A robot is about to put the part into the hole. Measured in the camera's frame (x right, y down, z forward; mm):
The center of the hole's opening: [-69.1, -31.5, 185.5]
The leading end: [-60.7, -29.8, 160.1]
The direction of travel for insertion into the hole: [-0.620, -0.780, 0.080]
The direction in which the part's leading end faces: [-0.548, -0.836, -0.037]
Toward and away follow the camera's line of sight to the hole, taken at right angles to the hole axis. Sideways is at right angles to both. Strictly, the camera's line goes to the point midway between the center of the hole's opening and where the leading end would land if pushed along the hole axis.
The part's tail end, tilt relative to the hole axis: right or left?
Left

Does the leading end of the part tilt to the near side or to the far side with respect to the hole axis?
Near side

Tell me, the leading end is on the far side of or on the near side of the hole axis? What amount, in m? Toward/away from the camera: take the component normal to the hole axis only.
Near side, 0.0255 m
